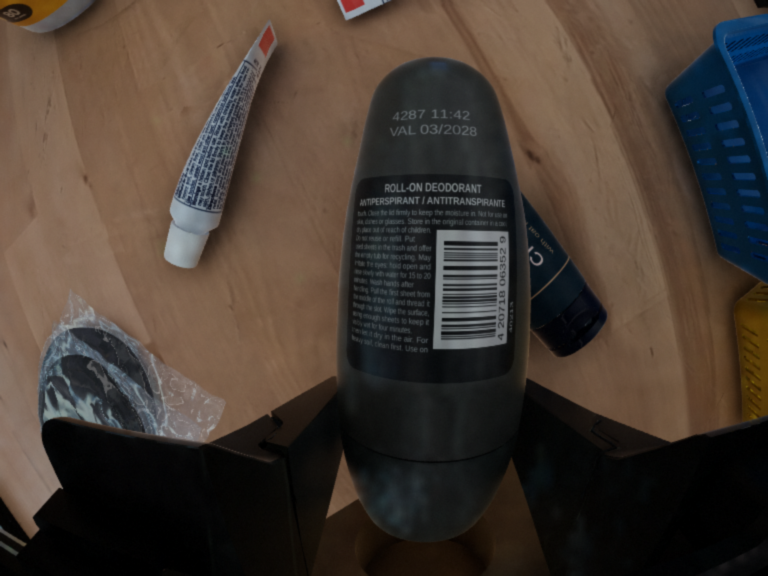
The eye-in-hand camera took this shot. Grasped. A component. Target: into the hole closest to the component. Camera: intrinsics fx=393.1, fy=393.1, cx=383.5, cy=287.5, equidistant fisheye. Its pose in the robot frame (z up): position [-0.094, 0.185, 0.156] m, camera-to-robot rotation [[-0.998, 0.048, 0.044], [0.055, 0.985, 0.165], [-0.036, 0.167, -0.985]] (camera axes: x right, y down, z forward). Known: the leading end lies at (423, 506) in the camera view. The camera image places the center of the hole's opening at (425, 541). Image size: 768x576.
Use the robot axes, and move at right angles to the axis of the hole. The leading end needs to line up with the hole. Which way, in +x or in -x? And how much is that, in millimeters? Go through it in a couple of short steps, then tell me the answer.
Move right ≈ 0.4 mm, along [-1.00, 0.00, 0.05]
Move away from the camera ≈ 3.3 mm, along [-0.05, 0.00, -1.00]
x: 0.4 × -1.0 + 3.3 × -0.05 = -0.6 mm
So: -x, 0.6 mm
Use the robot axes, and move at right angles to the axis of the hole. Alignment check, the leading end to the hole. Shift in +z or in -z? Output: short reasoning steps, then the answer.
Move right ≈ 0.4 mm, along [-1.00, 0.00, 0.05]
Move away from the camera ≈ 3.3 mm, along [-0.05, 0.00, -1.00]
z: 0.4 × 0.05 + 3.3 × -1.0 = -3.3 mm
So: -z
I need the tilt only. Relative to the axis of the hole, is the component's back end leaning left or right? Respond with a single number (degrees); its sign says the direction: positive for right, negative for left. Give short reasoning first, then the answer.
Leading end at (423, 506)
50 mm back along its center line: (432, 336)
If it were straight, that would be at (420, 337)
The difference has a component of 12.3 px right
At about 4.37 px/mm, that's 12.3 / 4.37 = 2.8 mm
Its back end leans asin(2.8 / 50) = 3° that way, so its leading end points left
So: 3
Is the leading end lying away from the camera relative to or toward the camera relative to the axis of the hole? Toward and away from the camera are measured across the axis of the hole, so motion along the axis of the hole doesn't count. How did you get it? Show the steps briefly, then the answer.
Leading end at (423, 506), hole at (425, 541)
Gap along the axis ≈ 18.1 mm
Pushed straight in, it lands at (424, 548)
Its miss has a component of 7.5 px toward the camera
Scale that way ≈ 2.25 px/mm
Offset = 7.5 / 2.25 = 3.3 mm
So: toward
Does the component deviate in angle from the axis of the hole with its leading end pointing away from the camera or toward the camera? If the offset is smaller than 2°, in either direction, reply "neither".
neither
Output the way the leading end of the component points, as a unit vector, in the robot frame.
[0.06, 1.00, 0.02]
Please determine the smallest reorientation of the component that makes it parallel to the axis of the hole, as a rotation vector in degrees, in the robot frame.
[-1, 0, 3]
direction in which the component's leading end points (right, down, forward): [0.00, 0.99, 0.15]
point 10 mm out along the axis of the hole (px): (425, 519)
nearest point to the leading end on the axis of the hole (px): (425, 499)
